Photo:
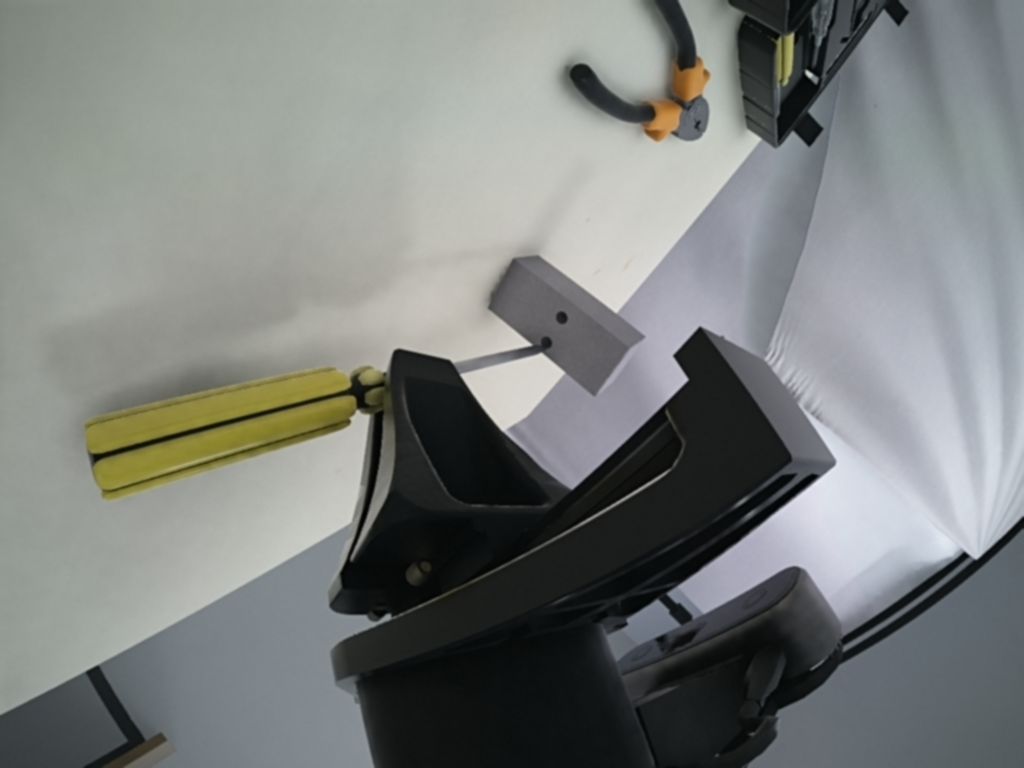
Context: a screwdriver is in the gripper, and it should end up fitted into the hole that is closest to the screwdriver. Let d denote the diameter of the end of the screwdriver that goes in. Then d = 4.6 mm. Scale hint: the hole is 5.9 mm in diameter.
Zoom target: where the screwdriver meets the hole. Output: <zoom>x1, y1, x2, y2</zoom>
<zoom>490, 280, 590, 380</zoom>
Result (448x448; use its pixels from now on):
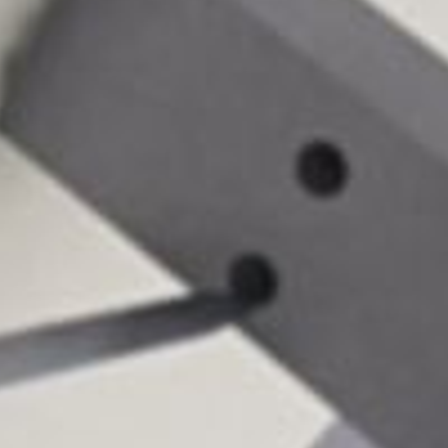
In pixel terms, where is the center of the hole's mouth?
(253, 280)
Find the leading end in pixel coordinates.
(250, 303)
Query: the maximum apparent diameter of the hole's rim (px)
57 px
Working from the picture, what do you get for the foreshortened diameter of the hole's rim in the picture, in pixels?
49 px
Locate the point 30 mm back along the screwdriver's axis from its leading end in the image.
(73, 344)
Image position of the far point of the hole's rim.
(231, 291)
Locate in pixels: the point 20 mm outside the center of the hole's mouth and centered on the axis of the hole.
(153, 326)
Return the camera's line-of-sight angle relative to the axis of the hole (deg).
31 degrees
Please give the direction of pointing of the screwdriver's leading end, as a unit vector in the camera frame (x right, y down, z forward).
[0.59, -0.19, 0.78]
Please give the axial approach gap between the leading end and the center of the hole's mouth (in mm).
1.7 mm
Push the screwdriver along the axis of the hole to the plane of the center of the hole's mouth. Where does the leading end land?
(258, 299)
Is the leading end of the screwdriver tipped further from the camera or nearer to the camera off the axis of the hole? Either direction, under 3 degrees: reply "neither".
neither
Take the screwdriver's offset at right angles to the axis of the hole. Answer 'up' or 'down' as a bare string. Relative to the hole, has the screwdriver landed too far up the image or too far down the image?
down
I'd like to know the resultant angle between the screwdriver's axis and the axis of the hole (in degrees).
7 degrees
